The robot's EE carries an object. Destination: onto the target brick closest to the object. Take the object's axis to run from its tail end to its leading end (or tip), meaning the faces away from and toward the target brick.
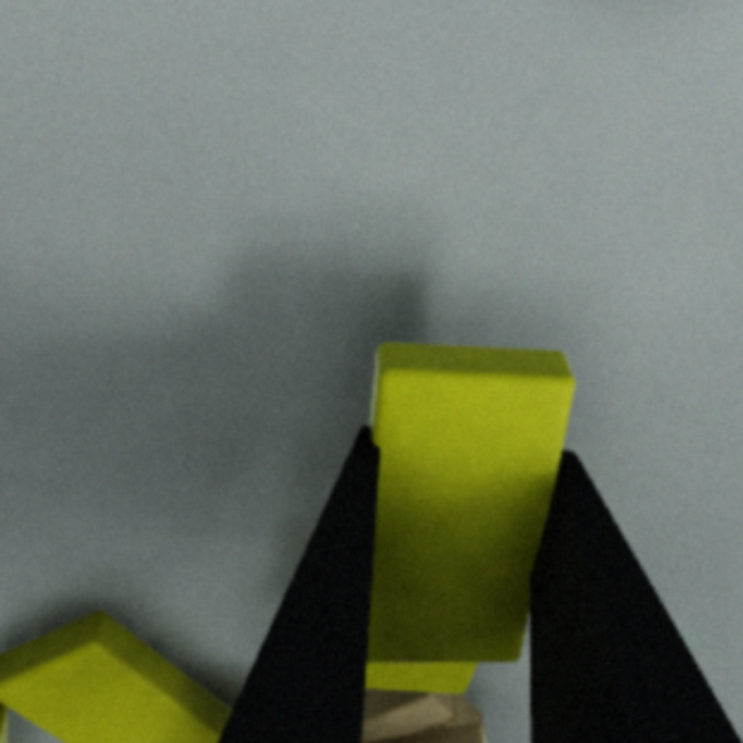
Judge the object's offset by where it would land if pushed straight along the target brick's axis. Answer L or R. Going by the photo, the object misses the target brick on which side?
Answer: R
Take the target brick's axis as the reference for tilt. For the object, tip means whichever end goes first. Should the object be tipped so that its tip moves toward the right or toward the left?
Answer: Its tip should move toward the right.
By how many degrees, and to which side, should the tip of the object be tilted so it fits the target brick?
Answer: 2° to the right
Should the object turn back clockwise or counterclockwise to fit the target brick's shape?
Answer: clockwise
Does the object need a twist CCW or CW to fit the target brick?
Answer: It needs a 7° twist CW.
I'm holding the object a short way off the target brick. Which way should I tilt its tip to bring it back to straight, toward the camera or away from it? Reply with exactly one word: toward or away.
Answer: toward
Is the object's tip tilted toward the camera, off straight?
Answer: No.
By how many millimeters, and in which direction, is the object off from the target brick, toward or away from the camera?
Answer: 29.0 mm toward the camera
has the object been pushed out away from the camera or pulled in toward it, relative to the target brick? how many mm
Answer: pulled in toward the camera, 29.0 mm
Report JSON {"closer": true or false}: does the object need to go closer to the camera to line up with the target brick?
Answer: {"closer": false}
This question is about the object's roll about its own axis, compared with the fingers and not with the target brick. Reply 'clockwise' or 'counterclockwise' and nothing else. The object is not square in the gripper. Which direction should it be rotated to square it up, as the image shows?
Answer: clockwise
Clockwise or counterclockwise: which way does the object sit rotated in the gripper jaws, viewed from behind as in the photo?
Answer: Counterclockwise
